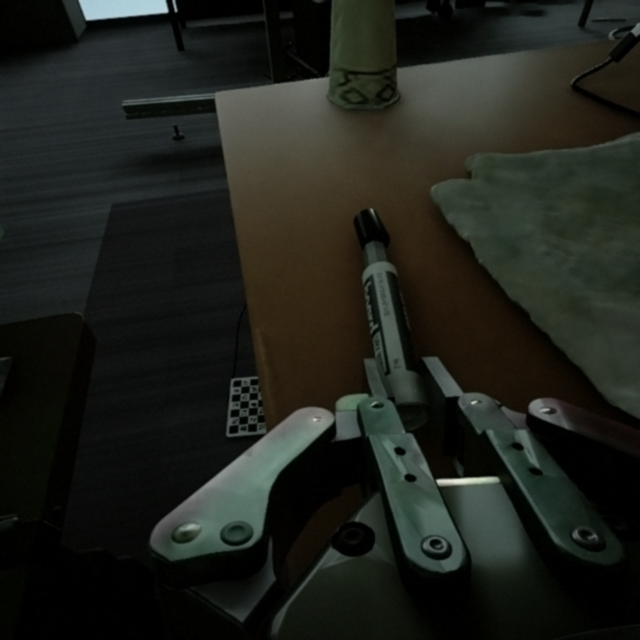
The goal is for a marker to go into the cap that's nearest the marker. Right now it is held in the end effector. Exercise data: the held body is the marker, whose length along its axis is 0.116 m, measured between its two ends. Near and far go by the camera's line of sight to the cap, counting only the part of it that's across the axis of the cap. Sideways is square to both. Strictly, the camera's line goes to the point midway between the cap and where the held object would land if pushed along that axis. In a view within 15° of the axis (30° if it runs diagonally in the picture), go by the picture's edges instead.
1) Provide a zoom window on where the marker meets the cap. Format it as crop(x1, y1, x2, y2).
crop(310, 210, 410, 310)
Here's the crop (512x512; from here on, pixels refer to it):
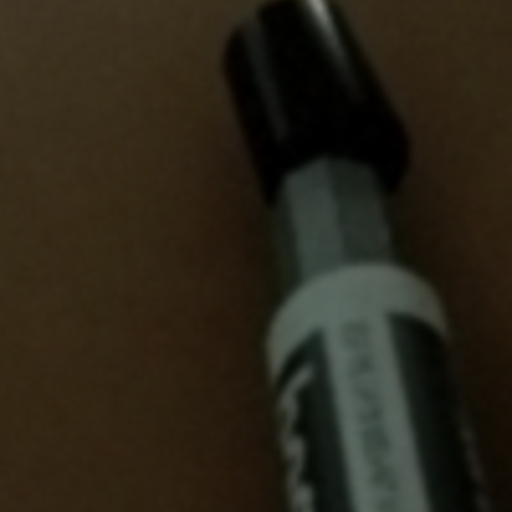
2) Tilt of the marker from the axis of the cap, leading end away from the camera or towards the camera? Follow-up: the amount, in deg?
9° away
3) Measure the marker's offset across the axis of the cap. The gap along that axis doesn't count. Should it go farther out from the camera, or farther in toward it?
Farther in toward the camera, 1.2 mm.
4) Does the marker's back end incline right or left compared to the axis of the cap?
left
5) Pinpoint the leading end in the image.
x=330, y=207
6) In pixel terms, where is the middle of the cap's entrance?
x=337, y=172
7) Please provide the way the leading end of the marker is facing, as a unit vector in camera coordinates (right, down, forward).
[-0.01, -0.66, 0.75]
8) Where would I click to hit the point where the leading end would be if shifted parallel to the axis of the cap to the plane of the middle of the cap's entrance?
x=322, y=187
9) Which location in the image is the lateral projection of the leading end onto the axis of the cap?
x=345, y=191
